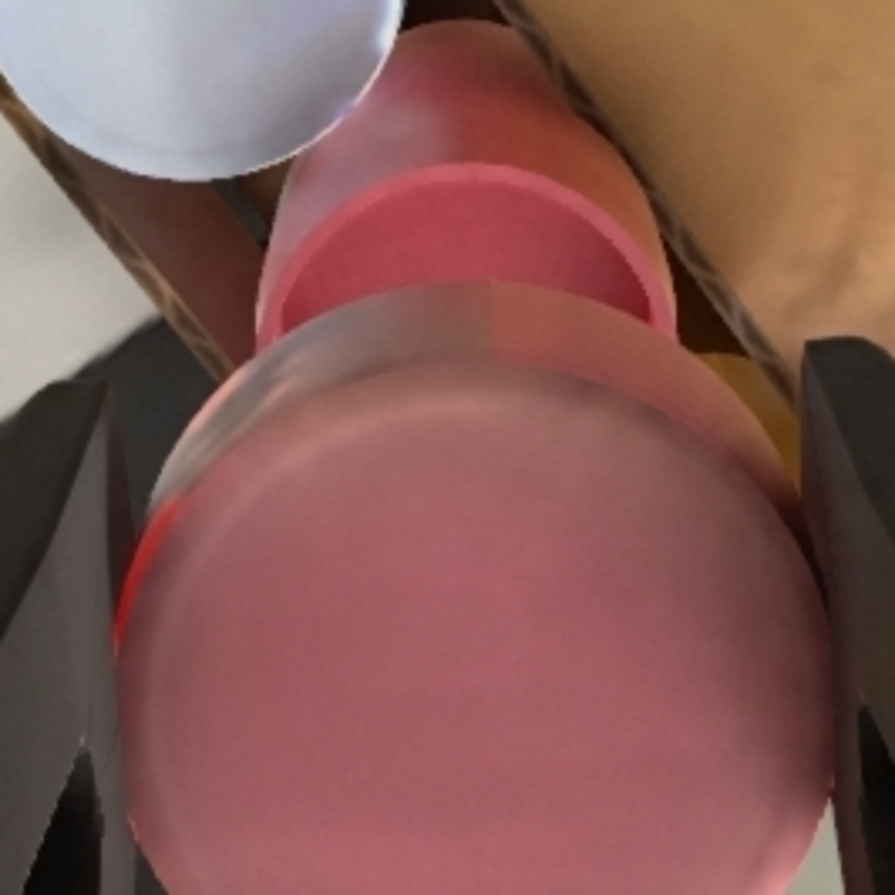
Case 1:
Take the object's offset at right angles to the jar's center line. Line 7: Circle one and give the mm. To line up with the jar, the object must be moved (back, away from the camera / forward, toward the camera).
Back, away from the camera, 2.3 mm
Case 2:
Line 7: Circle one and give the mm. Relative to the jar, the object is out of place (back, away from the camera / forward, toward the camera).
Forward, toward the camera, 2.3 mm
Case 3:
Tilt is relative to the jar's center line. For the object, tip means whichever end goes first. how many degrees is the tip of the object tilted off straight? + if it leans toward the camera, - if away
+3.4°
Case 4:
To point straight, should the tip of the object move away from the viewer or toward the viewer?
away
